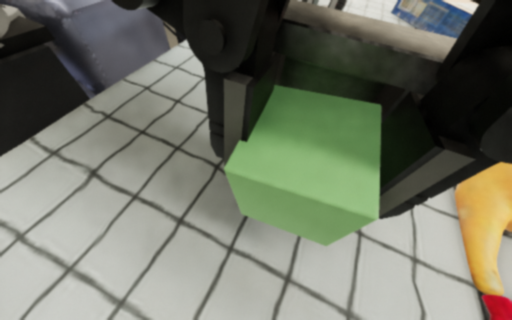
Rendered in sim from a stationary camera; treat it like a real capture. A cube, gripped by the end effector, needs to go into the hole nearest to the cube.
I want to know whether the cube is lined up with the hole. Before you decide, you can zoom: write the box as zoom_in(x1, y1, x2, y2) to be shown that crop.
zoom_in(200, 20, 490, 310)
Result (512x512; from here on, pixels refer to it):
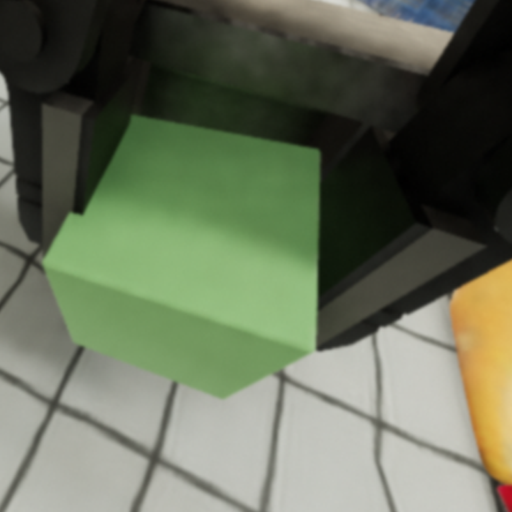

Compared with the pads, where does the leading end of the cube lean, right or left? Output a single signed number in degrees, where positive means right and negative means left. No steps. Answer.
0

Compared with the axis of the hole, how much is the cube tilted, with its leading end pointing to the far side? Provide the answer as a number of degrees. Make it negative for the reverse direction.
-4

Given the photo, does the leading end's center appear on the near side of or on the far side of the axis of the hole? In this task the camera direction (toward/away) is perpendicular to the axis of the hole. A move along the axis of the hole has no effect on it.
far side

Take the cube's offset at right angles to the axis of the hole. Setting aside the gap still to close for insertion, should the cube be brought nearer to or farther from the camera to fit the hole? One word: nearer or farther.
nearer

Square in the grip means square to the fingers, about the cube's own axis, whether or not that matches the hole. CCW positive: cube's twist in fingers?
+8°

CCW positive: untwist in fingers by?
-8°

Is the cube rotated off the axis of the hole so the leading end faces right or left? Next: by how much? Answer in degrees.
right, 1°

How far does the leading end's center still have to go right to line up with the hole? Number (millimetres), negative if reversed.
0.7

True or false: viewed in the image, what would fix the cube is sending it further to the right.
True

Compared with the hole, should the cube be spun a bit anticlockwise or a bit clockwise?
clockwise

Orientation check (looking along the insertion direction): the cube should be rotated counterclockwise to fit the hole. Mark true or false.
False
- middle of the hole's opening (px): (203, 178)
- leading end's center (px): (194, 198)
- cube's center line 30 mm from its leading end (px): (159, 317)
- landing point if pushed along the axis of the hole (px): (196, 190)
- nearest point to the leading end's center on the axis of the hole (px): (201, 186)
